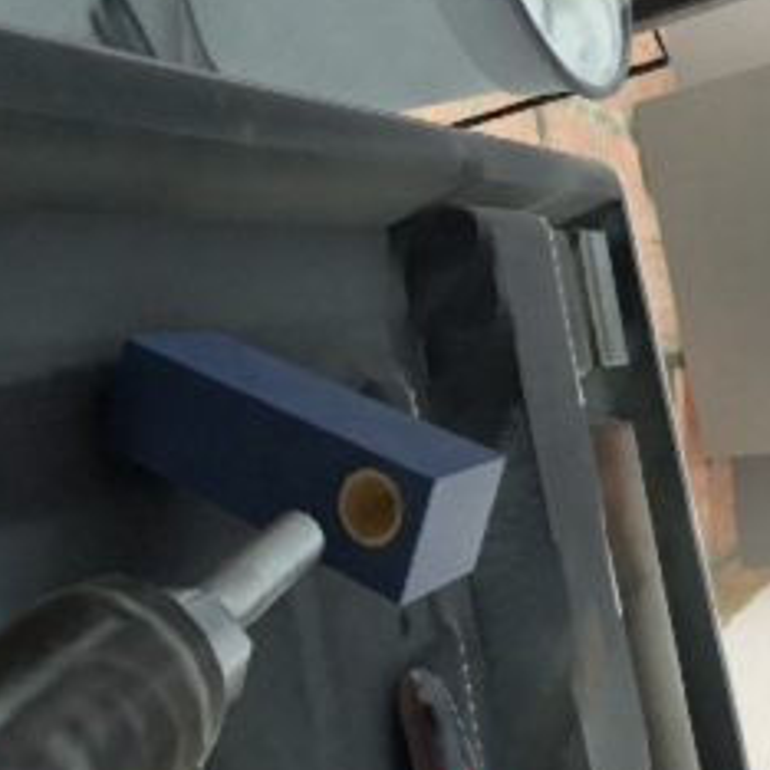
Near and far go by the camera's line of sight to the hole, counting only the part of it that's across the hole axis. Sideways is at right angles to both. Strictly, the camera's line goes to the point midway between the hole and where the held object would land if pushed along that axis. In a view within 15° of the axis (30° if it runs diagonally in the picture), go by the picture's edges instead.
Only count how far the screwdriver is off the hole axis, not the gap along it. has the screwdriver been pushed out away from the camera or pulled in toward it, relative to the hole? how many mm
pushed out away from the camera, 2.3 mm

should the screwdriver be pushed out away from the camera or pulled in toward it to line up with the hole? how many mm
pulled in toward the camera, 2.3 mm

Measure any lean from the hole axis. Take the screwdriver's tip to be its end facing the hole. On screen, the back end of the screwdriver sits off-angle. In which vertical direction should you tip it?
Up
